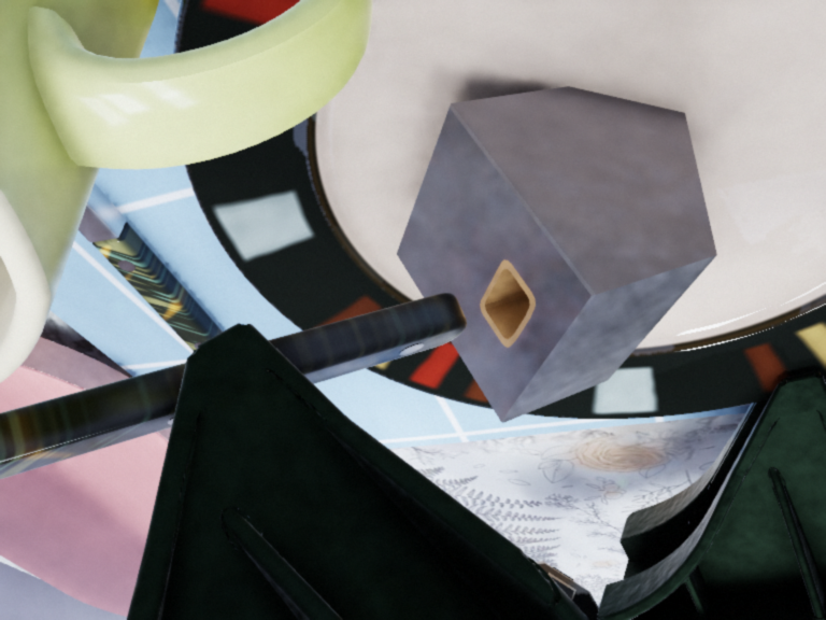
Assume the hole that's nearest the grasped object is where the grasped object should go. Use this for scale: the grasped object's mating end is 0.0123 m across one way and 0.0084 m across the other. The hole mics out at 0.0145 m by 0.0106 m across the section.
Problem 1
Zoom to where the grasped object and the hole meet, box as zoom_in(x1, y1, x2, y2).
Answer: zoom_in(290, 130, 610, 450)
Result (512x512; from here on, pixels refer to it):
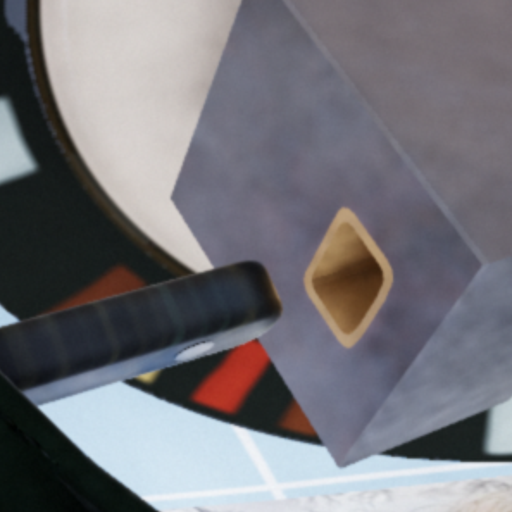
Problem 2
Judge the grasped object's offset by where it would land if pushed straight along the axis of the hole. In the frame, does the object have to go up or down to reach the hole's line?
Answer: It has to go down in the frame.
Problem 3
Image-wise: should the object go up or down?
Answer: Down
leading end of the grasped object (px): (268, 295)
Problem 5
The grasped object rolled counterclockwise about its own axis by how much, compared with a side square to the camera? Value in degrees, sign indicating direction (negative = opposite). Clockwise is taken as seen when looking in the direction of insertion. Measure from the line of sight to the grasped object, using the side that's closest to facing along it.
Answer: 16
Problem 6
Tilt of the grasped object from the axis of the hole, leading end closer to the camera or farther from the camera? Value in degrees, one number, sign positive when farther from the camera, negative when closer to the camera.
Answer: -3
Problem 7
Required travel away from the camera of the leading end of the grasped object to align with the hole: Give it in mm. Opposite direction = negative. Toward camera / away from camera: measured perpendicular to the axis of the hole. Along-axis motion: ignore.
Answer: -4.5
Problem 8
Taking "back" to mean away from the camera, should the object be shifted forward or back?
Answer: forward
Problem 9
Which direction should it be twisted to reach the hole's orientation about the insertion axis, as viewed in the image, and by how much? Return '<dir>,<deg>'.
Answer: counterclockwise,13
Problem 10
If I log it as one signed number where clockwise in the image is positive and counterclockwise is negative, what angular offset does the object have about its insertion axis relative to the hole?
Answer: 13°
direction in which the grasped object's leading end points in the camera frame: [0.88, -0.24, 0.41]
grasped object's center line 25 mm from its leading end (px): (95, 345)
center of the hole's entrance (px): (346, 280)
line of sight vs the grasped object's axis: 62°
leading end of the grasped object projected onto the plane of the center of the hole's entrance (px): (326, 278)
